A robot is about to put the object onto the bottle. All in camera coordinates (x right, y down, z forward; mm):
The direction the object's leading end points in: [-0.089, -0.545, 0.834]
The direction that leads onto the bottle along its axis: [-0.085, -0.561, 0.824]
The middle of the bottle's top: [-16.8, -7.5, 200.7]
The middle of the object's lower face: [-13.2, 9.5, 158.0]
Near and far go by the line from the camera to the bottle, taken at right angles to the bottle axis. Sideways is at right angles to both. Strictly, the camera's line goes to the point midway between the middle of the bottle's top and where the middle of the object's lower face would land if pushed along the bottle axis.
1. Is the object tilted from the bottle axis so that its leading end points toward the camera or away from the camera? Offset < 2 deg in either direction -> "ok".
ok

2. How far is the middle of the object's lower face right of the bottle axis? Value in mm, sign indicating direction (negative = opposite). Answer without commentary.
-0.4

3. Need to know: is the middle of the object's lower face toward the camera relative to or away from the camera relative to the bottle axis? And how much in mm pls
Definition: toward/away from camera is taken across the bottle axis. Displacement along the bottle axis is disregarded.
toward, 9.9 mm
